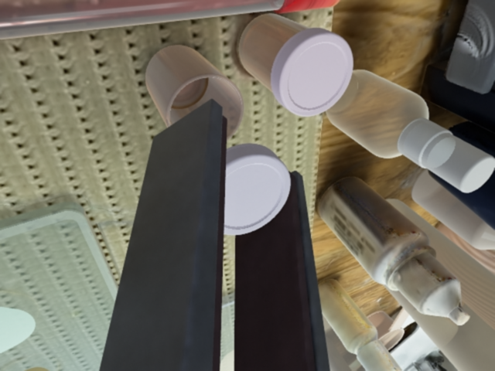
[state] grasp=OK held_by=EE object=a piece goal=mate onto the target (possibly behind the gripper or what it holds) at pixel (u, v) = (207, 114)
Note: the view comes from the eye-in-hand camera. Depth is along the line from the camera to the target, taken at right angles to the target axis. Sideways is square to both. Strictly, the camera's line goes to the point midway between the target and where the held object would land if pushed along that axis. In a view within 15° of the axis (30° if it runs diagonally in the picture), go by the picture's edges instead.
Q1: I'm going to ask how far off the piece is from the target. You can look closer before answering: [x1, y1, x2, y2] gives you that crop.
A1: [120, 30, 350, 260]
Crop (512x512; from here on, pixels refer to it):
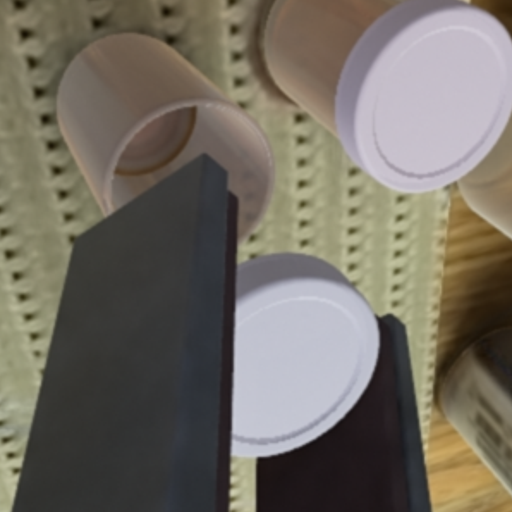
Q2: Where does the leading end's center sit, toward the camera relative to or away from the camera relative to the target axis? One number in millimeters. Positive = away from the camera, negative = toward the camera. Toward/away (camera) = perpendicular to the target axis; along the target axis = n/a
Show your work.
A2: Leading end at (265, 346), target at (193, 188)
Gap along the axis ≈ 16.9 mm
Pushed straight on, it lands at (214, 274)
Its miss has a component of 81.2 px away from the camera
Scale that way ≈ 6.96 px/mm
Offset = 81.2 / 6.96 = 11.7 mm
=> 11.7
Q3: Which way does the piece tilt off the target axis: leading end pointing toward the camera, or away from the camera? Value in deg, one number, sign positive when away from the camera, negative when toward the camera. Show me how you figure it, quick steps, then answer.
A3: If it were straight, the piece would be seen about 42° from end-on
It's seen about 42° from end-on
Its rear end leans 42 - 42 = 0°
=> 0
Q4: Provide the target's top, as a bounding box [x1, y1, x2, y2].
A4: [104, 99, 275, 268]
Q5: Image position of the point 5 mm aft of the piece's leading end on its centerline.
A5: (283, 371)
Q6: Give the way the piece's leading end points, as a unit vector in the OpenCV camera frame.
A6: [-0.41, -0.54, 0.74]
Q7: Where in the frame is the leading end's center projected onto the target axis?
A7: (246, 254)
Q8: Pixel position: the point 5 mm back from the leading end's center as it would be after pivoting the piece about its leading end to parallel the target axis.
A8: (283, 371)
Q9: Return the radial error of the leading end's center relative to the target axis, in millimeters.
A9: 12.4
